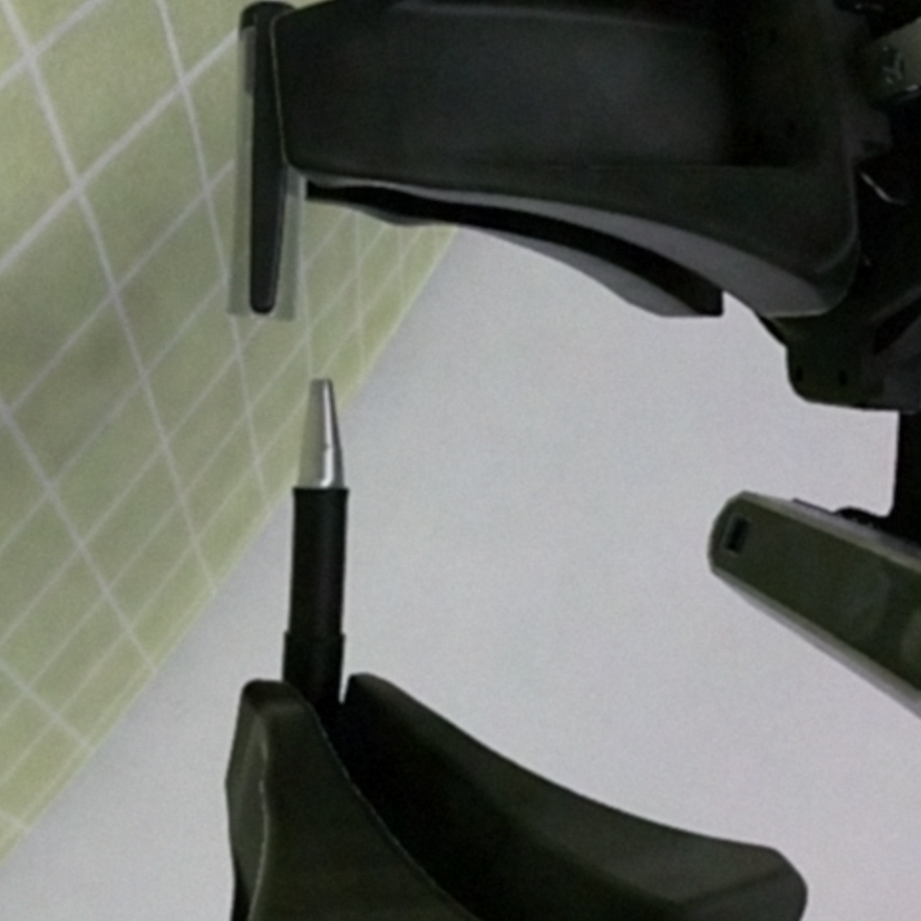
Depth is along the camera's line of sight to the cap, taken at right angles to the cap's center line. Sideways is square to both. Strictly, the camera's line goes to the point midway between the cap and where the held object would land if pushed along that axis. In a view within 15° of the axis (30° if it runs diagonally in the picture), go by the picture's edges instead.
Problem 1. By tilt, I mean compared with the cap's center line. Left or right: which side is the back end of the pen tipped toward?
Right
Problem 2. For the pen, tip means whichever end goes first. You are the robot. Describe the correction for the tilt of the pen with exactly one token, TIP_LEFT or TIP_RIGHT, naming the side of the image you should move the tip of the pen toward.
TIP_RIGHT
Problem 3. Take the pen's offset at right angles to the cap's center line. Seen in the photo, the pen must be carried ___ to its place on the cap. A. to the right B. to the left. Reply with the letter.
B
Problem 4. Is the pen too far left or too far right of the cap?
right
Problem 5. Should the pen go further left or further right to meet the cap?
left
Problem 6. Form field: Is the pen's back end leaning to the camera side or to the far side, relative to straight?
The back end leans 6° to the camera side.
